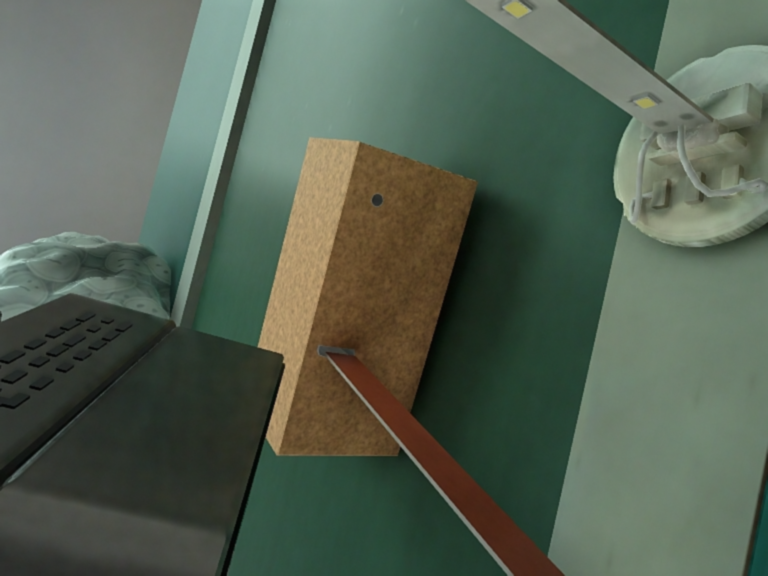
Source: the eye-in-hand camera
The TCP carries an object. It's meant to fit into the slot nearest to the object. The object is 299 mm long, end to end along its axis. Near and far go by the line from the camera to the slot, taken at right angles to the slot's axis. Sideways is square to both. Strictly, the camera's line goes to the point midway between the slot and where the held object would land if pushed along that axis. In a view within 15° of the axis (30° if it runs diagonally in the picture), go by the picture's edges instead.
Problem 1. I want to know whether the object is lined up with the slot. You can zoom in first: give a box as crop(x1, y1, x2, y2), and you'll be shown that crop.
crop(300, 310, 400, 410)
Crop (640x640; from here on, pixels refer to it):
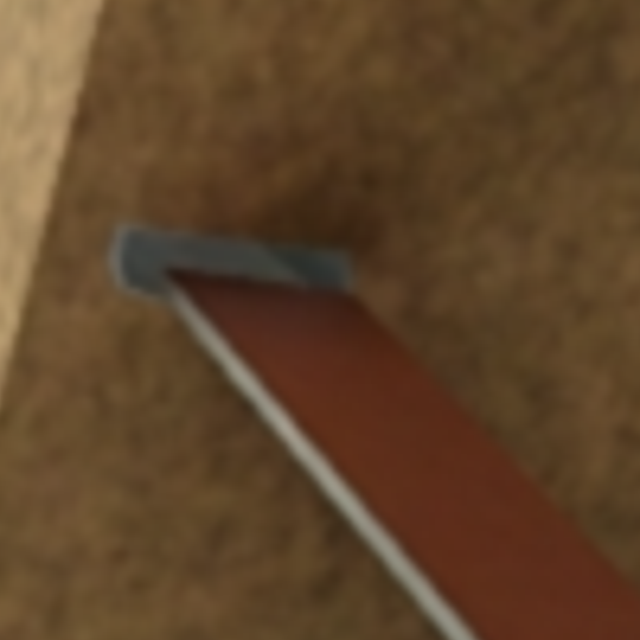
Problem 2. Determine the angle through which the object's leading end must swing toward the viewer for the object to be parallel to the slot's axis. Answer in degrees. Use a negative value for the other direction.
1
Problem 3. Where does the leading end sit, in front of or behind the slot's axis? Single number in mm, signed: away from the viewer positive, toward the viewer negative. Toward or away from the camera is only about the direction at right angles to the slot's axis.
1
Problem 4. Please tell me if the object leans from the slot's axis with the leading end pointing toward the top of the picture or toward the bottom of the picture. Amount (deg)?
4 degrees up
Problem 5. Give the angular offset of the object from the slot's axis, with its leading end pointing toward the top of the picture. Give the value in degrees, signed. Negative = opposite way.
4
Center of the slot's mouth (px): (231, 277)
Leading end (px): (253, 286)
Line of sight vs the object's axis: 32 degrees
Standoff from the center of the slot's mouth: 1 mm
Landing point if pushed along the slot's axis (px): (245, 279)
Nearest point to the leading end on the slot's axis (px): (240, 285)
